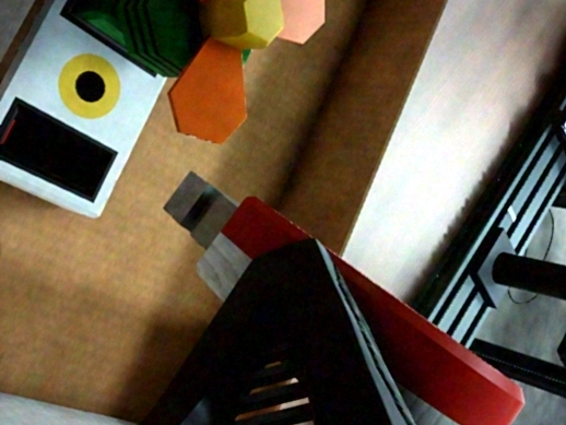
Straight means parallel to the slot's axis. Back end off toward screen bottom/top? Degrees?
Toward screen bottom, 14°

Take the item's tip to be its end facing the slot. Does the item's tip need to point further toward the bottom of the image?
Yes

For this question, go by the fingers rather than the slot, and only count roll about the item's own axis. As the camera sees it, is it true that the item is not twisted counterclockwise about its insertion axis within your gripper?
No

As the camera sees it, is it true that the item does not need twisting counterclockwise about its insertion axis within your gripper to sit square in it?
Yes

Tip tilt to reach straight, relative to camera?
6° toward the camera.

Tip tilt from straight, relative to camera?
6° away from the camera.

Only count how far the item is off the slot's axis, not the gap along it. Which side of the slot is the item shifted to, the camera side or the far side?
The far side, 12.8 mm.

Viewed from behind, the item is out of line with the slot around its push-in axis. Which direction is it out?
Clockwise

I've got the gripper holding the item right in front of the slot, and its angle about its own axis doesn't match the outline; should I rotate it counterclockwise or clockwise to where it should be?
Rotate it 4° counterclockwise.

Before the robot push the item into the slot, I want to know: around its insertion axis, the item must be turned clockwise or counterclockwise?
Counterclockwise

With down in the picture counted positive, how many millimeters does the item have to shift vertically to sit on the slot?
-7.7 mm
